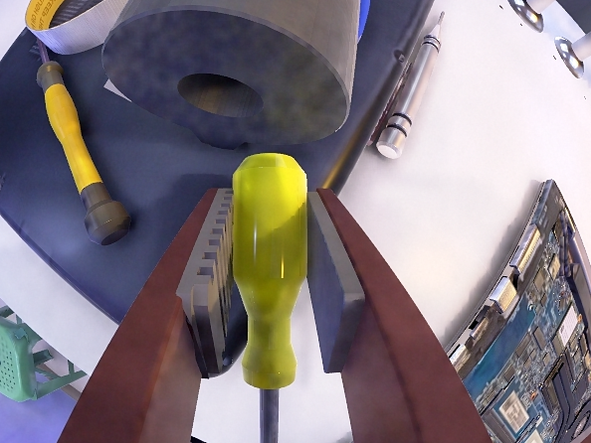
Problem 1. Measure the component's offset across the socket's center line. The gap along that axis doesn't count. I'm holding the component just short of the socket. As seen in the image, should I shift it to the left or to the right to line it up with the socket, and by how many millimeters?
To the left, 15.7 mm
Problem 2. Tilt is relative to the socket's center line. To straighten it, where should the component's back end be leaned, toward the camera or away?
It should be leaned away from the camera.
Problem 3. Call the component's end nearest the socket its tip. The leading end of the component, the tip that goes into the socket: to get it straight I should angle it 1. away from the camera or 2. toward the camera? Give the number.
2
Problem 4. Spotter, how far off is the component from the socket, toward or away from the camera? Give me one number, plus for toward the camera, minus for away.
-9.2 mm
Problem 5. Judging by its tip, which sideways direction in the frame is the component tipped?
Left
